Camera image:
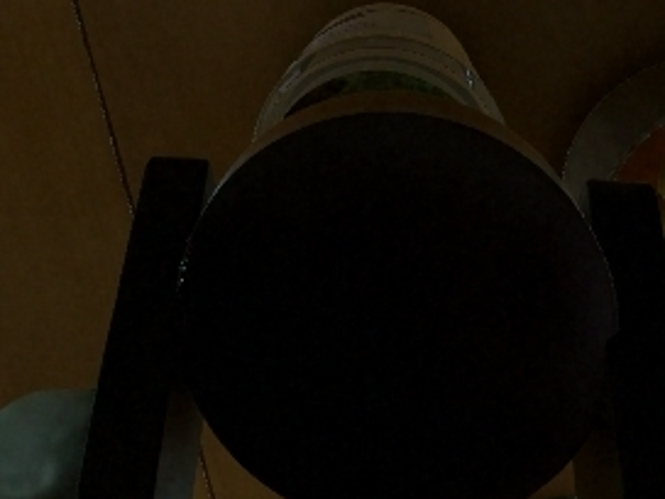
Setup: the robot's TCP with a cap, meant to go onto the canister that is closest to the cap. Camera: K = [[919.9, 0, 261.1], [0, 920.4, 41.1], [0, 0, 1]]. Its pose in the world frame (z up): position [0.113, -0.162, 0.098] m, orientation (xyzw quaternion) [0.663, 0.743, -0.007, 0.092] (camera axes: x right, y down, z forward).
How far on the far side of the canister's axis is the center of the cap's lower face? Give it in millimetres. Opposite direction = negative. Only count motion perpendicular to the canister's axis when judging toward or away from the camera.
2
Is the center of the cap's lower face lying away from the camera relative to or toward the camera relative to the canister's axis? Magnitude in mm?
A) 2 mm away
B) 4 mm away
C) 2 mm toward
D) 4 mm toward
A
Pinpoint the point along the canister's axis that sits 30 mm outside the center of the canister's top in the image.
x=371, y=253
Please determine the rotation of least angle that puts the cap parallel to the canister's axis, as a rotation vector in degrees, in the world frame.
[0, -1, 0]
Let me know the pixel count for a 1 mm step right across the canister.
6.8
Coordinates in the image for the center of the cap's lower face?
x=389, y=284
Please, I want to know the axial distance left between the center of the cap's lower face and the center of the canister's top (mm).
34 mm
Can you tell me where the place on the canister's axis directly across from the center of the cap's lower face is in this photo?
x=371, y=264
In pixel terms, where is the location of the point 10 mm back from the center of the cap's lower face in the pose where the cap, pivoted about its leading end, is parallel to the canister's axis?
x=389, y=320
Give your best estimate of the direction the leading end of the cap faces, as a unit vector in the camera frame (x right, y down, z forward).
[0.14, -0.13, 0.98]
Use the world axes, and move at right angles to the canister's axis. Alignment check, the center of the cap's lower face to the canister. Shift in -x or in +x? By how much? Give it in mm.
-x, 2 mm
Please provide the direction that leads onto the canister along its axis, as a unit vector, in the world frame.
[0.00, 0.00, -1.00]
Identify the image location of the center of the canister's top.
x=377, y=184
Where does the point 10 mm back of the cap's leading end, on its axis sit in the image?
x=389, y=322
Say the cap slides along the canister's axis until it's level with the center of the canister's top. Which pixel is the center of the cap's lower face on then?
x=391, y=199
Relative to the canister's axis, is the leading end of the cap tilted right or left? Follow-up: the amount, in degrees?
0 degrees
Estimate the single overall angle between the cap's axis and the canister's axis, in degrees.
1 degree
